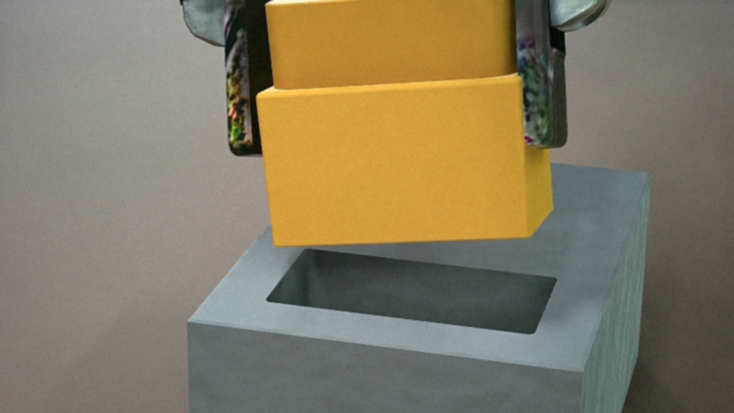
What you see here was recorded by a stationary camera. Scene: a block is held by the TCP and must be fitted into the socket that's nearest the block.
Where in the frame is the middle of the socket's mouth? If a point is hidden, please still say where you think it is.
(413, 289)
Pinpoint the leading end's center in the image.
(415, 228)
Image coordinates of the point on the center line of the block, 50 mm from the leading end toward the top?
(395, 20)
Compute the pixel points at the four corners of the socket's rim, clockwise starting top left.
(304, 248), (558, 277), (534, 335), (264, 301)
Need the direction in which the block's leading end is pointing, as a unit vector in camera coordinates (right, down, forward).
[0.10, 0.98, 0.19]
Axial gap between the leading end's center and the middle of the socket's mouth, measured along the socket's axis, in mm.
16 mm
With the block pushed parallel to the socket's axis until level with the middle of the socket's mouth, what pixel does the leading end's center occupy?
(413, 288)
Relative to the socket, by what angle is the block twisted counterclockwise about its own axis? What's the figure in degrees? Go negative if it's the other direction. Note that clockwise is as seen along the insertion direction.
0
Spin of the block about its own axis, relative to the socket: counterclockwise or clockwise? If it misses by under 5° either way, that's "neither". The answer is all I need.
neither
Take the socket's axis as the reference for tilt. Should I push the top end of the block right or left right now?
Right
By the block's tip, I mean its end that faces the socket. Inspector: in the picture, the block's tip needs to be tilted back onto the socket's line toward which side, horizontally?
Left
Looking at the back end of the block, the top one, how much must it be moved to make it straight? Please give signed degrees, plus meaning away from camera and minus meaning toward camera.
-10°
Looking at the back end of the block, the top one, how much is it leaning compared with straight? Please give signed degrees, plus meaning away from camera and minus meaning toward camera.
+10°
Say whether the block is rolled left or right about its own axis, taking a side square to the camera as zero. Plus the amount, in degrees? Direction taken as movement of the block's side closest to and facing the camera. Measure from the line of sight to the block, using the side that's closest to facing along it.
Left, 15°
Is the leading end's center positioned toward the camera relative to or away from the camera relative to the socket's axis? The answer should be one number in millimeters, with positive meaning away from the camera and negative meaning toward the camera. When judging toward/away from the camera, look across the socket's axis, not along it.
+1
